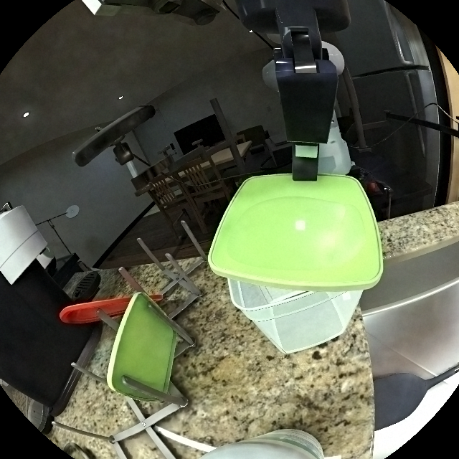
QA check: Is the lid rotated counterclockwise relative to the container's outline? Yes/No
No

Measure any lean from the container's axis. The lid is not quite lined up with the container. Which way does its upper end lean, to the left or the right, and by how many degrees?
To the right, 8°

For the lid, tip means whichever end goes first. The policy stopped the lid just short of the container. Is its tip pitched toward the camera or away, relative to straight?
Its tip is pitched away from the camera.

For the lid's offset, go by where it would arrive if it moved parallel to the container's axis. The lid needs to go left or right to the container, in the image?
Left
